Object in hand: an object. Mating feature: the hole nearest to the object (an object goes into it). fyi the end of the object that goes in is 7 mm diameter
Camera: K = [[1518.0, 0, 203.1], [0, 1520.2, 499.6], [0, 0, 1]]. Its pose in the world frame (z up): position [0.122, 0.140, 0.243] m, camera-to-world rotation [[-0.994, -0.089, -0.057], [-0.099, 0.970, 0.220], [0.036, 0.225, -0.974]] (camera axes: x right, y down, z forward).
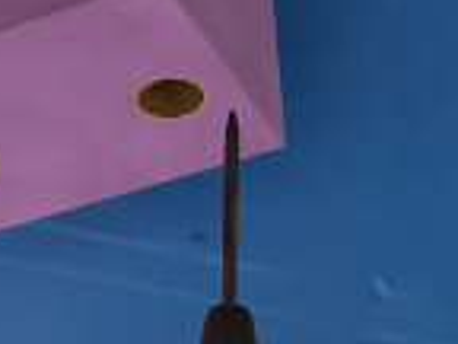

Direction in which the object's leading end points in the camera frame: [0.02, -0.94, 0.33]
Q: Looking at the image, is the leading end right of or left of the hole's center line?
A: Right
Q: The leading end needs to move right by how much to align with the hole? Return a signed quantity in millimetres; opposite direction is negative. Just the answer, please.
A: -7.0
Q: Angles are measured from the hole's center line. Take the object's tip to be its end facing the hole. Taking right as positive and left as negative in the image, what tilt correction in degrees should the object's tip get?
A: -5°
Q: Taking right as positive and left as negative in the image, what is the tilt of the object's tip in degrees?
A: 5°
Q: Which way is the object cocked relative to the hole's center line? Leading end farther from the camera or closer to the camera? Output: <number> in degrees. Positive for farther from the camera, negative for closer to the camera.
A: 0
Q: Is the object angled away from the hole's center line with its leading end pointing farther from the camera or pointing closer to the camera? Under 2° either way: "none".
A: none
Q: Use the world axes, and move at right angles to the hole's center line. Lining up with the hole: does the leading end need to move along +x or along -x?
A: +x
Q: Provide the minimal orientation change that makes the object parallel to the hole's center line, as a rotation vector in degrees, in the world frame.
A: [1, -2, 4]
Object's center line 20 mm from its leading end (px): (229, 269)
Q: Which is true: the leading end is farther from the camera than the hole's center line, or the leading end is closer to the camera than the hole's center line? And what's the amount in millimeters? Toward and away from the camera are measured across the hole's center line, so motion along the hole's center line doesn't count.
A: Closer, 2.3 mm
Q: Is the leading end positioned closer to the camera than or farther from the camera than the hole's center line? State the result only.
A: Closer
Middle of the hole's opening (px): (170, 98)
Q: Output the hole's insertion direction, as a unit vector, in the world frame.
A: [0.12, -0.83, -0.54]
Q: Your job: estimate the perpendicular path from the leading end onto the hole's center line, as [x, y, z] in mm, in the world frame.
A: [6.6, 2.4, -2.2]
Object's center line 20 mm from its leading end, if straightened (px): (244, 268)
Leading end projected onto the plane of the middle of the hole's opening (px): (230, 82)
